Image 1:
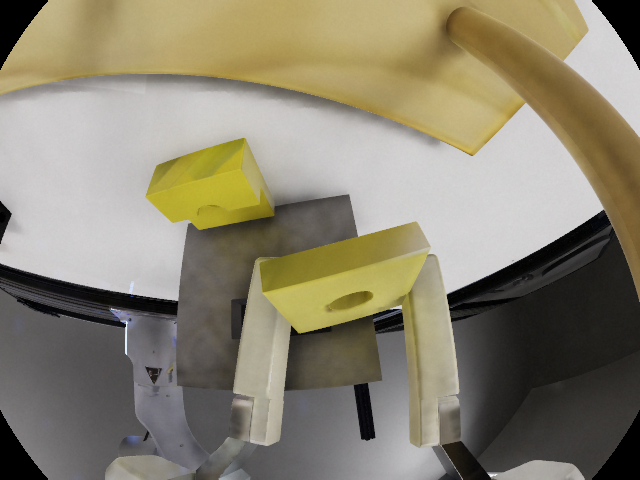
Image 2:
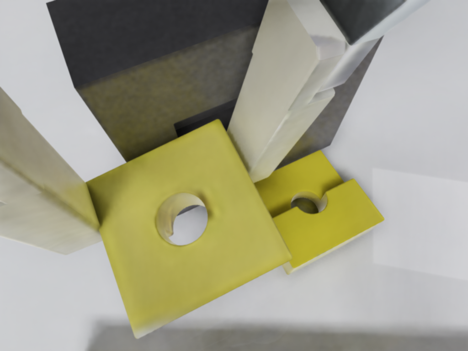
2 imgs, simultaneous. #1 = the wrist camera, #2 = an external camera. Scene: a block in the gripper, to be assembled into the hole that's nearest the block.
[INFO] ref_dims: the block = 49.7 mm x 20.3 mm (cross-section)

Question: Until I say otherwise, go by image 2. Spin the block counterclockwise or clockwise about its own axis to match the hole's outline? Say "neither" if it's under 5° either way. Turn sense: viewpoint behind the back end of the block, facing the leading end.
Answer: Clockwise

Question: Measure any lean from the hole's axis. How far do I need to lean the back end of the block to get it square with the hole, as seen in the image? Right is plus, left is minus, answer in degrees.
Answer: 2°

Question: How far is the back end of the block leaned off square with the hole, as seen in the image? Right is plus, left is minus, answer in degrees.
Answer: -2°

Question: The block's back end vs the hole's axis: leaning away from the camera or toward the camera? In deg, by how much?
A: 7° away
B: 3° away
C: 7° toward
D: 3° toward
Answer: A

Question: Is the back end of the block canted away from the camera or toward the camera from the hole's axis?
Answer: Away

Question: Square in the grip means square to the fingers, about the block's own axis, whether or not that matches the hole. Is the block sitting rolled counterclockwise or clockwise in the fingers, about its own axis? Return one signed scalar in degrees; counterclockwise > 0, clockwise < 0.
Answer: +15

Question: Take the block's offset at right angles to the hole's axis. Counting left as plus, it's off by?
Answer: 34 mm

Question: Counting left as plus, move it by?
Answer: -34 mm
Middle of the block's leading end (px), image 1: (346, 300)
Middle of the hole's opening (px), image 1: (277, 315)
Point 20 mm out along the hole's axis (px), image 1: (264, 307)
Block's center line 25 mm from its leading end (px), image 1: (344, 278)
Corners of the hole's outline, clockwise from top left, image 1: (231, 299), (326, 288), (331, 331), (231, 339)
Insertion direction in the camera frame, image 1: [0.12, 0.45, 0.89]
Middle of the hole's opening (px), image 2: (241, 115)
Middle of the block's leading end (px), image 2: (161, 160)
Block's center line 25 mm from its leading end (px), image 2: (188, 221)
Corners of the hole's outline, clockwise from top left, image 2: (173, 123), (302, 71), (293, 109), (184, 156)
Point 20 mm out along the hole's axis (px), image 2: (266, 156)
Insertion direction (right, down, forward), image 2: [-0.44, -0.80, 0.41]
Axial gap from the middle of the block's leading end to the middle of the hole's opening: 0.3 cm
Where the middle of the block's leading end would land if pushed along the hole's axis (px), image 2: (158, 154)
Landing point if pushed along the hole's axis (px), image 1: (346, 301)

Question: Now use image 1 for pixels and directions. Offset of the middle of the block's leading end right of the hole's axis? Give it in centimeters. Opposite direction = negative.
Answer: +3.3

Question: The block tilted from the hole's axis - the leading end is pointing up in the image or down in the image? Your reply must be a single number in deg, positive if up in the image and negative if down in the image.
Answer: -7

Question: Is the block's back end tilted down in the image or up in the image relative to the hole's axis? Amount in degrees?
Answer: 7° up
